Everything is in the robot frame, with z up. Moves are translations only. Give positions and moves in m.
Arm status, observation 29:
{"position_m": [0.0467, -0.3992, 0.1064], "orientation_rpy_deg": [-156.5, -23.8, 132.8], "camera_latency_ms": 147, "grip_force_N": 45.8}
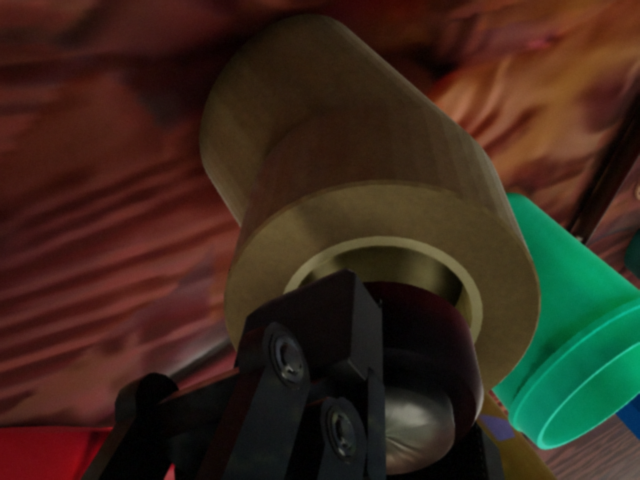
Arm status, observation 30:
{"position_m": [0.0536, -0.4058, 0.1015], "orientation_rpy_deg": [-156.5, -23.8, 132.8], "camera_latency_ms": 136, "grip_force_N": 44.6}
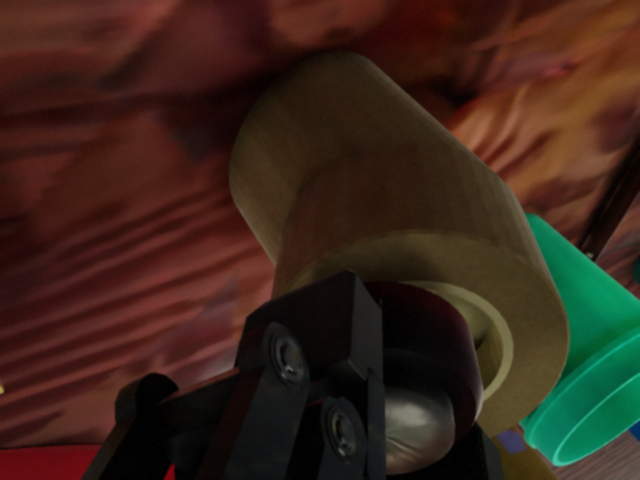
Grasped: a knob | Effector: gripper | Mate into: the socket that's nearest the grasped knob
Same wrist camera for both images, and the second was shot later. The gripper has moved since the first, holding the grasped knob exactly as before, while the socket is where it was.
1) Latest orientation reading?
[-156.5, -23.8, 132.8]
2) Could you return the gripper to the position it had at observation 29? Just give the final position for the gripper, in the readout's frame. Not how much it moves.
[0.0467, -0.3992, 0.1064]
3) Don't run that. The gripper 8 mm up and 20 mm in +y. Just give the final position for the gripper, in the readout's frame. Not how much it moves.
[0.0536, -0.3858, 0.1095]
